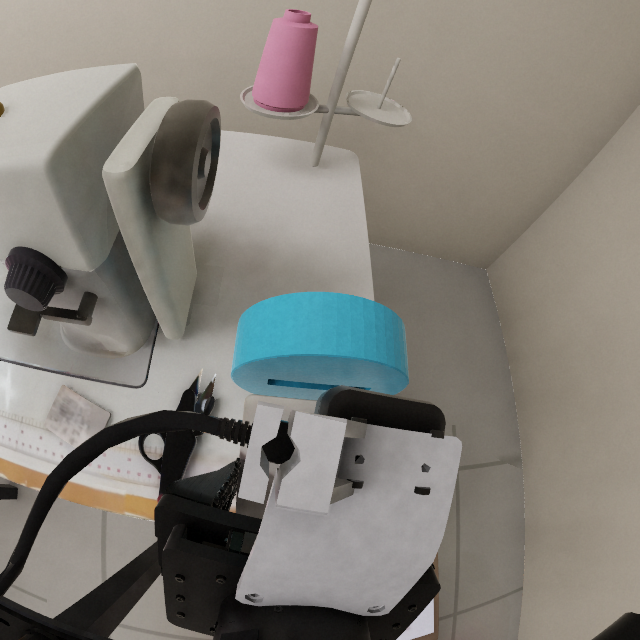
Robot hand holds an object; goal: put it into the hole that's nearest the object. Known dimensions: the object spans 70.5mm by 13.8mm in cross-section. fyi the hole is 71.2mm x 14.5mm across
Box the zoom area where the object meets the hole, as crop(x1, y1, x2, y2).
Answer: crop(170, 250, 430, 510)
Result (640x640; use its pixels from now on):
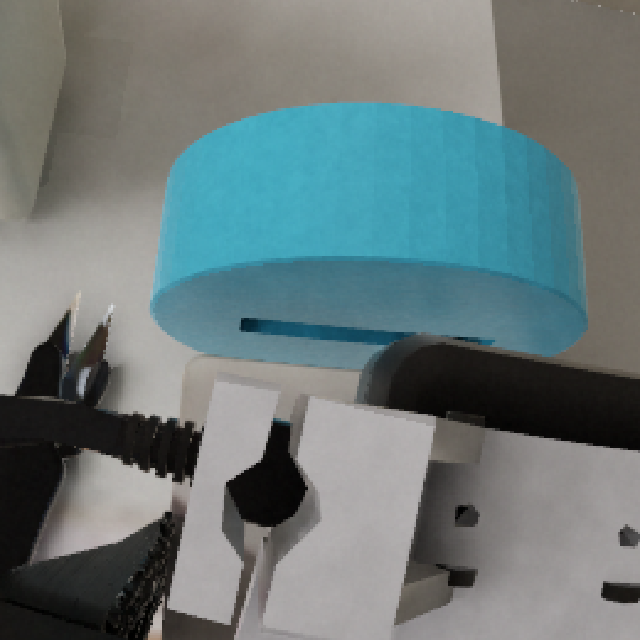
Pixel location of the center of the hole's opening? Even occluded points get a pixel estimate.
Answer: [368, 336]
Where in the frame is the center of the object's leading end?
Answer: [326, 367]
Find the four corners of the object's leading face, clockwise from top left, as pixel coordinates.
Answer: [190, 352], [462, 376], [449, 379], [194, 355]
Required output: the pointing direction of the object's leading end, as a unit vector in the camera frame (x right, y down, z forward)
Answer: [0.07, -0.95, 0.30]
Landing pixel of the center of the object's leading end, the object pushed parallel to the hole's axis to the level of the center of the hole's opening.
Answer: [328, 316]
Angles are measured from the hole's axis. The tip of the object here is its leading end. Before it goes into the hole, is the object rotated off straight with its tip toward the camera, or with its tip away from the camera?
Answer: It's rotated with its tip toward the camera.
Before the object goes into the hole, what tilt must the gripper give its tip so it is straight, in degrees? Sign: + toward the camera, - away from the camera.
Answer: -10°
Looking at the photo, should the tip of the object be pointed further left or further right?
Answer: It should be pointed further left.
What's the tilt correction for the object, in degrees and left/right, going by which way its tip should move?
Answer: 2° left
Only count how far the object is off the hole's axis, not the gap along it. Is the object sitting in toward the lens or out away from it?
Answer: in
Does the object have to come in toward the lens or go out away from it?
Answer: out
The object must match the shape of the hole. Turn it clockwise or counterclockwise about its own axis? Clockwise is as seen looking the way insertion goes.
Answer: clockwise
